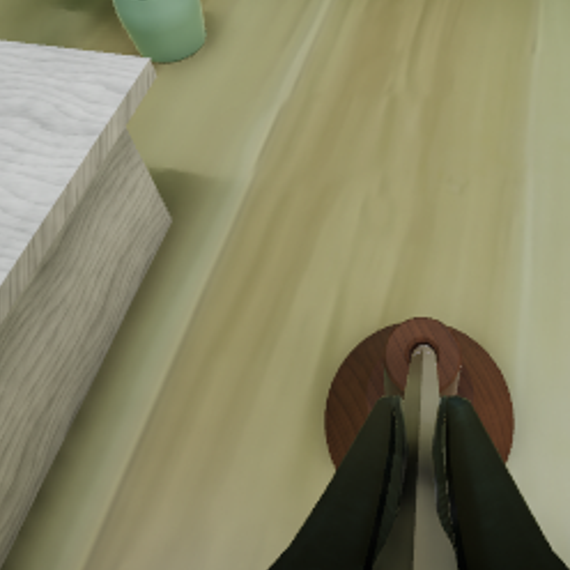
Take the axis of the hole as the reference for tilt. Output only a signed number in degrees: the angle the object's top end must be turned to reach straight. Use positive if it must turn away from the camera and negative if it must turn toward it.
28
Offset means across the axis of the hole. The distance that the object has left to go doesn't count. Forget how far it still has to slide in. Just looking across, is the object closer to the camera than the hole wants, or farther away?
closer
